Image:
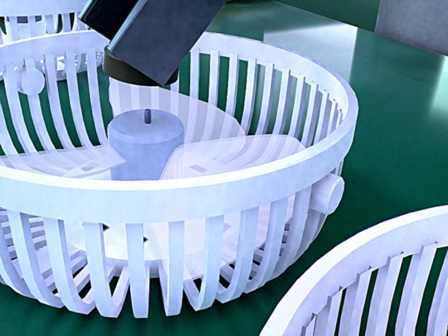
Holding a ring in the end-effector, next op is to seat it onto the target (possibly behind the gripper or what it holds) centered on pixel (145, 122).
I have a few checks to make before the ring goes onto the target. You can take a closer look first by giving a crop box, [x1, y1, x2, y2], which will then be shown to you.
[80, 20, 250, 190]
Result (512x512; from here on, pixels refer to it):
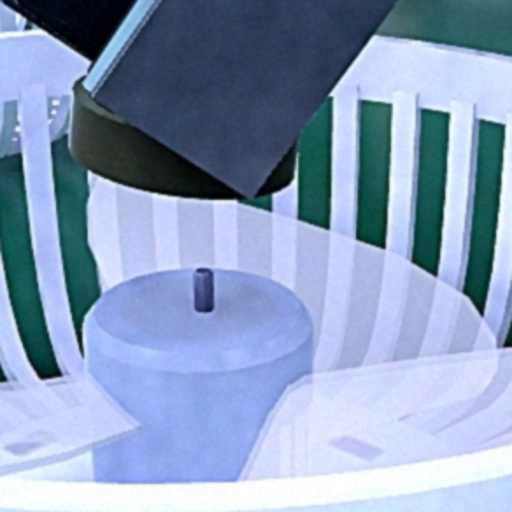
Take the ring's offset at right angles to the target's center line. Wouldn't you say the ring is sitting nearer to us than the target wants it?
No
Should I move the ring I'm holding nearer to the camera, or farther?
I should move it nearer.
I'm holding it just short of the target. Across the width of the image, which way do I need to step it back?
To the right.
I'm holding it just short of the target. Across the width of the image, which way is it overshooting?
To the left.
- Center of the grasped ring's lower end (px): (183, 158)
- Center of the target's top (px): (198, 308)
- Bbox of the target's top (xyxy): [87, 266, 307, 355]
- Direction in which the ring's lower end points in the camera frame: [-0.17, 0.87, 0.47]
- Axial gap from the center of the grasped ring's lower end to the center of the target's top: 20 mm
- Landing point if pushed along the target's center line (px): (188, 302)
